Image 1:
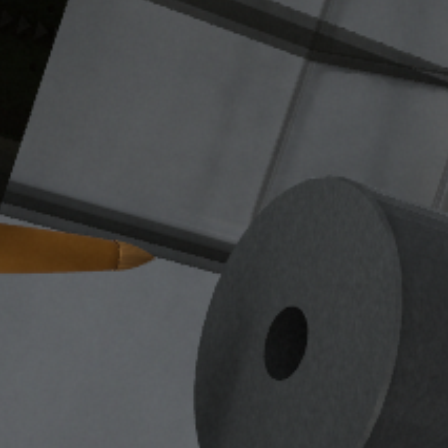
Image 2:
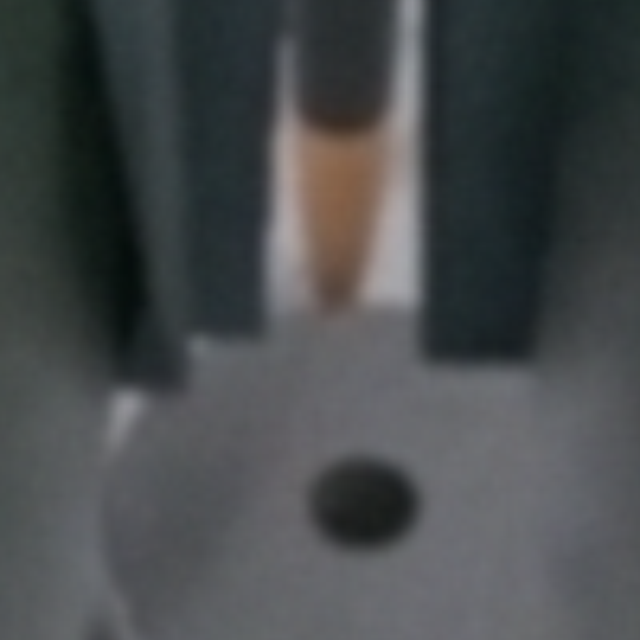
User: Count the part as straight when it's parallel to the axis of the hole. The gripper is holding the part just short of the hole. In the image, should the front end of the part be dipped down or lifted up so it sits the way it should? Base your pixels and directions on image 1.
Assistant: down
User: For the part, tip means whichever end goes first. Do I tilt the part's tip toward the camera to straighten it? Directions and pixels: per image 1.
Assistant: Yes.
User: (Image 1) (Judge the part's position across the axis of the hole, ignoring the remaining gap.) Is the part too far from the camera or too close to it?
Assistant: Too far from the camera, by 5.6 mm.
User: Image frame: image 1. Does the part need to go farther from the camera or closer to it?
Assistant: Closer to the camera, by 5.6 mm.
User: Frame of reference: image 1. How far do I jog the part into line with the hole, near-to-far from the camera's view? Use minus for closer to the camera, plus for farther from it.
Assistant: -5.6 mm
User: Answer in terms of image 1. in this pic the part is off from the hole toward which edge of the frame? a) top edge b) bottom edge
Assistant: a
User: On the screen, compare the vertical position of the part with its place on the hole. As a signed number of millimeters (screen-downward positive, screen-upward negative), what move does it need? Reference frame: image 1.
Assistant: +6.0 mm
